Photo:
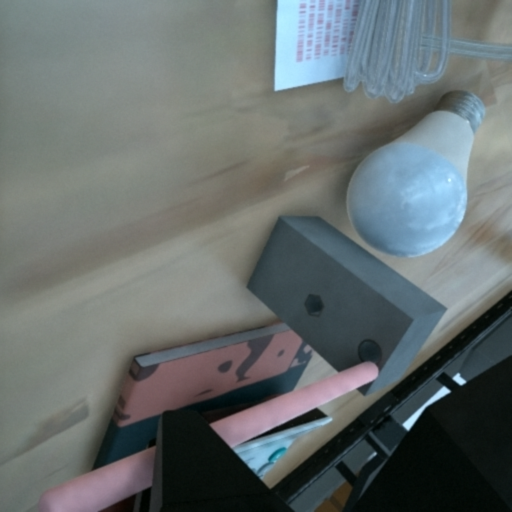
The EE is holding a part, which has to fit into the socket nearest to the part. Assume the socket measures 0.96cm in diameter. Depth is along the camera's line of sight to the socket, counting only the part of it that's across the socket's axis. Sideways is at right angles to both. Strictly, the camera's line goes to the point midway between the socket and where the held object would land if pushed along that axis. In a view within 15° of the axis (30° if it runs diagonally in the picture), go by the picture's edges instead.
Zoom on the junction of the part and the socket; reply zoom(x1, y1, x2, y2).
zoom(320, 310, 420, 410)
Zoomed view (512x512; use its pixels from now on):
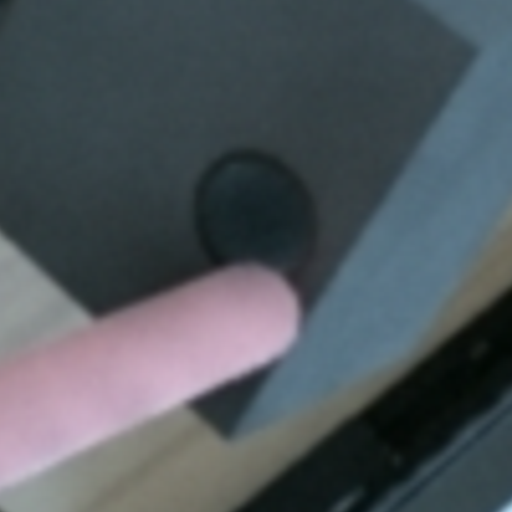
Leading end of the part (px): (264, 307)
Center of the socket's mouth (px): (254, 219)
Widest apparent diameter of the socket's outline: 119 px
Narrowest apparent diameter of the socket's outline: 98 px
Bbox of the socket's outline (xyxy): [203, 162, 307, 277]
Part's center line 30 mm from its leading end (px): (68, 392)
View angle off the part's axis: 32°
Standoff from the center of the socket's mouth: 1.9 mm
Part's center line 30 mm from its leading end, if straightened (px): (67, 393)
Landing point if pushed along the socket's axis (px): (275, 302)
